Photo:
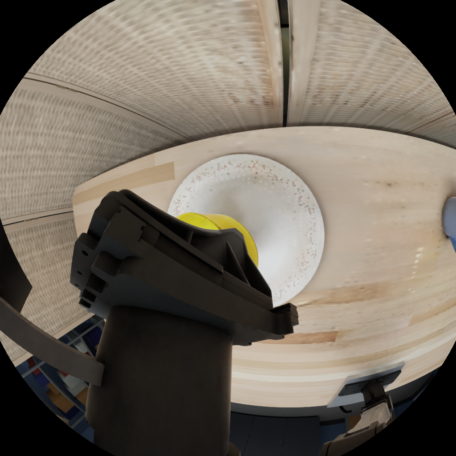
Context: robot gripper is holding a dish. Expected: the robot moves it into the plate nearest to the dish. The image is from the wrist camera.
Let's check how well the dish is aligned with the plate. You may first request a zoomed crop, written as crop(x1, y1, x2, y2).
crop(60, 130, 340, 410)
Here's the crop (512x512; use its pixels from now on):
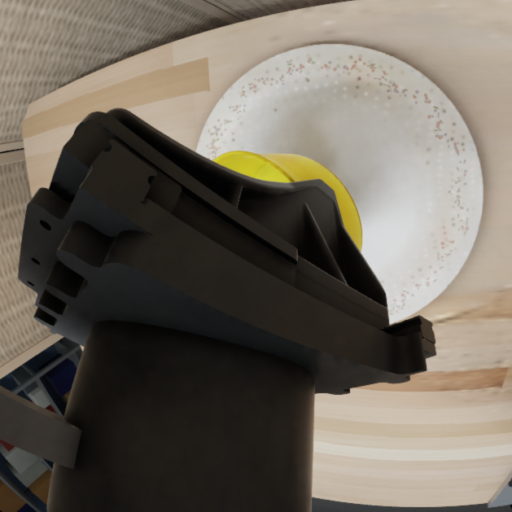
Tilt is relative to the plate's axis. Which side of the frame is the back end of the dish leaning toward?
Left
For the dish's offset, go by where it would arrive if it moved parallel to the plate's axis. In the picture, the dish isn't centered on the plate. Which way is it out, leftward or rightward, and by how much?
Leftward, 4 mm
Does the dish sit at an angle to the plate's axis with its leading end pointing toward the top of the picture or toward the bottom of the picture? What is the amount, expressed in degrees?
Up, 4.2°
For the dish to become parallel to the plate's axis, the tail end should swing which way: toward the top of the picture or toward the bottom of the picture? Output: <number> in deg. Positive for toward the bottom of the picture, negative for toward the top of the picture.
-4.2
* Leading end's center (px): (302, 223)
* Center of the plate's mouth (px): (324, 207)
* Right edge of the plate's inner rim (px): (473, 216)
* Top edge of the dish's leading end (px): (298, 156)
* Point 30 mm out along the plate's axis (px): (314, 218)
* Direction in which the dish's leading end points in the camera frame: [0.61, -0.23, 0.76]
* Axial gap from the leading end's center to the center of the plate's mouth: 48 mm
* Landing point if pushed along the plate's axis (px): (319, 205)
